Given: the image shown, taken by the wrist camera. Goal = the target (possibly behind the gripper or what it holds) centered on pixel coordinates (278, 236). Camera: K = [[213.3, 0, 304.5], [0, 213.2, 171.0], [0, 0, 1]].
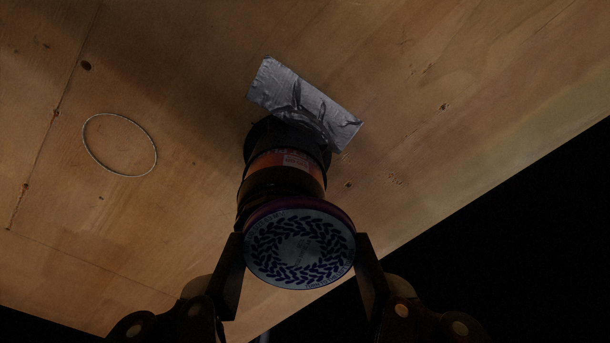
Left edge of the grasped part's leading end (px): (242, 239)

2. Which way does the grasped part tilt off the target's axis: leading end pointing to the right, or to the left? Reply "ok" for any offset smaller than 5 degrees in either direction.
ok
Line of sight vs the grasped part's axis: 46 degrees
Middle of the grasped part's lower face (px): (299, 242)

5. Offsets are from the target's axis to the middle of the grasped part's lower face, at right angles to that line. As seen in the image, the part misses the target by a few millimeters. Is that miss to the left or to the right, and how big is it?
To the right, 13.3 mm

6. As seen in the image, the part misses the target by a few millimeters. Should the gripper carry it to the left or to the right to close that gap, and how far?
To the left, 13.3 mm

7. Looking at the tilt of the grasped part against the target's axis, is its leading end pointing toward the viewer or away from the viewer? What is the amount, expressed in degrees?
1 degree away
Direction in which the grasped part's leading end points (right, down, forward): [-0.01, -0.46, 0.89]
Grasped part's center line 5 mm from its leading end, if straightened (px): (299, 249)

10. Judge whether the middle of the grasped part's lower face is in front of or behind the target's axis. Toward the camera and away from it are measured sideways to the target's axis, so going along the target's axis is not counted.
In front
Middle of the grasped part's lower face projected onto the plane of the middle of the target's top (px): (299, 226)
